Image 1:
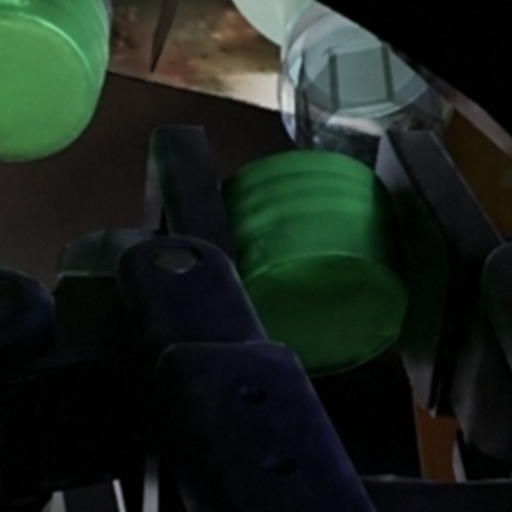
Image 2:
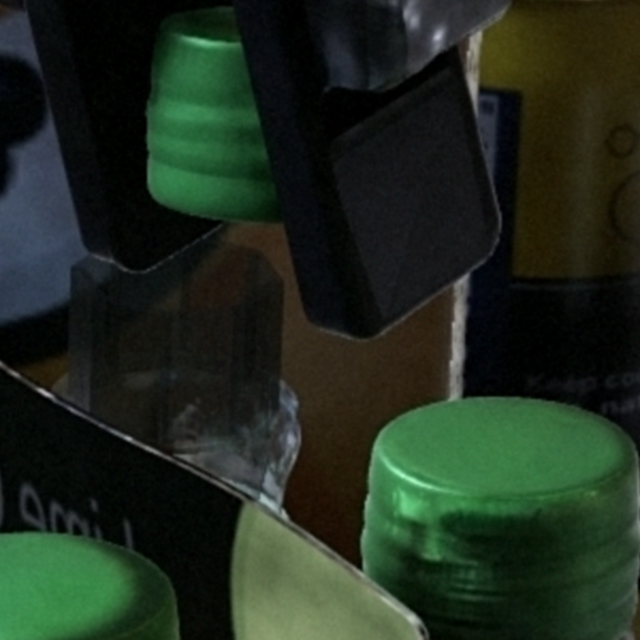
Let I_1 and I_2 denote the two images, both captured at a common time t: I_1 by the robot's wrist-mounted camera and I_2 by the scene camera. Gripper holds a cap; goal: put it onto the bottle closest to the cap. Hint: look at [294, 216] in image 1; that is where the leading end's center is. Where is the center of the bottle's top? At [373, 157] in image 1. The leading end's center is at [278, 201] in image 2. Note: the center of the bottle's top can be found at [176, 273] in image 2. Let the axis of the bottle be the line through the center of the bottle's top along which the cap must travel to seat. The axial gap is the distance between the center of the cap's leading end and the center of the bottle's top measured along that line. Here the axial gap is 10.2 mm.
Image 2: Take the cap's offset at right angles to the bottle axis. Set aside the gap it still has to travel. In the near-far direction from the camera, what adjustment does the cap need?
Move it farther from the camera.
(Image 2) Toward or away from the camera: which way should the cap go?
Away from the camera
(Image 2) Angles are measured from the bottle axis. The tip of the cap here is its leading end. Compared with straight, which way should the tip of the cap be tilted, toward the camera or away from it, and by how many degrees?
Away from the camera, 11°
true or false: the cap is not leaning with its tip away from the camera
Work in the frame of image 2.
true
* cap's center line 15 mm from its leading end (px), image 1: [310, 304]
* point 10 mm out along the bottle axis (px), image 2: [179, 180]
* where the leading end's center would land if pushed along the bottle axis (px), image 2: [274, 296]
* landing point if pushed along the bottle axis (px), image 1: [293, 170]
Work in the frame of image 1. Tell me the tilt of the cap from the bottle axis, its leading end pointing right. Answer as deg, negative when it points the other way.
-6
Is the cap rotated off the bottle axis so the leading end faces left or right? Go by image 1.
left
